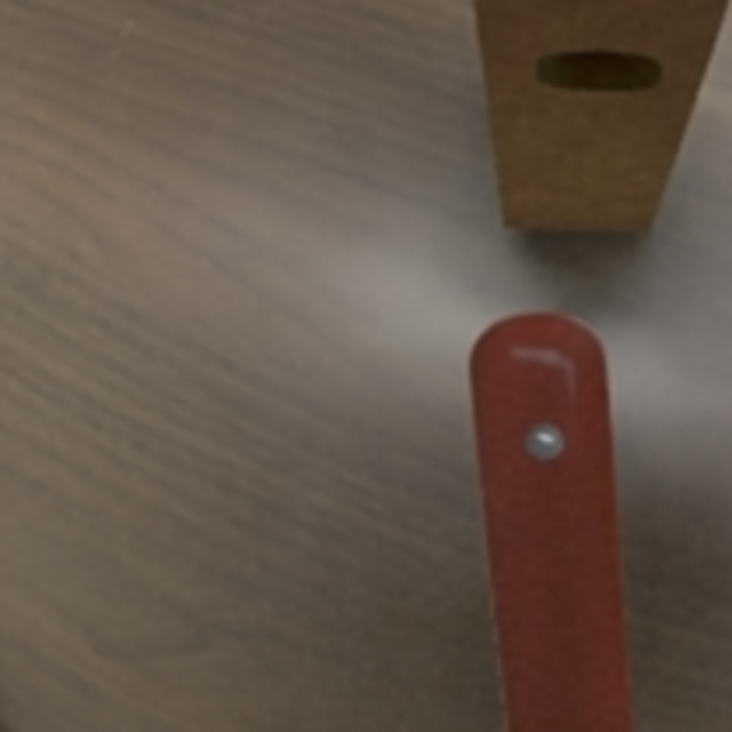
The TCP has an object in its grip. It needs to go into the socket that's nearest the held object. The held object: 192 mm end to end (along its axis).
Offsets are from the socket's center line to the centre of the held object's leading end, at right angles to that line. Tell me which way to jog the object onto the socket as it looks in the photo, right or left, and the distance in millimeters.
Right, 8.1 millimeters
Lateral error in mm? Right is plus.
-8.1 mm
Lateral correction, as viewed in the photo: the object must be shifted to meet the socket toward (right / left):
Right
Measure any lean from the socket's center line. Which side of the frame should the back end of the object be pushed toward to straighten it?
Left
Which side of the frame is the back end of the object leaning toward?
Right
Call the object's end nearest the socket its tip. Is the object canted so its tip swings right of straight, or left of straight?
Left
